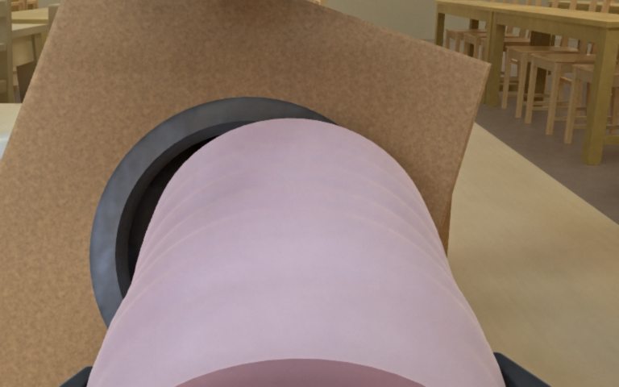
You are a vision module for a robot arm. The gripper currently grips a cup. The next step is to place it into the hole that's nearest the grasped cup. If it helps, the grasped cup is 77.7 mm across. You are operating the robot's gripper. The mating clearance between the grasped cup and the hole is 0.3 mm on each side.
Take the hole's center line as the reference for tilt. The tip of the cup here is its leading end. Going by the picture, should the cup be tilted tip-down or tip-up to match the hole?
tip-down

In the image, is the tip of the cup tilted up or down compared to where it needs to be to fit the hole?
up

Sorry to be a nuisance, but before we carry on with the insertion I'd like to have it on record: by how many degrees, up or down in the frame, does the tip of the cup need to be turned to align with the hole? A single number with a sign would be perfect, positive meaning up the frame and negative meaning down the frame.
-22°

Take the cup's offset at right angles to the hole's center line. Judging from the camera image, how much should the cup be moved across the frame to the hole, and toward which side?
12 mm toward the left

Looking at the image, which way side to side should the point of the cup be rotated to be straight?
Left

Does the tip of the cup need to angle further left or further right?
Further left

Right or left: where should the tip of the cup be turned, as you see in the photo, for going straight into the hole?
left

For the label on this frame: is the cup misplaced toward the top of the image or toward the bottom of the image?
Bottom

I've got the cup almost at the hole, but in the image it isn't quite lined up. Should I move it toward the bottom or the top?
top

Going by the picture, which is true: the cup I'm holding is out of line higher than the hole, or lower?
lower
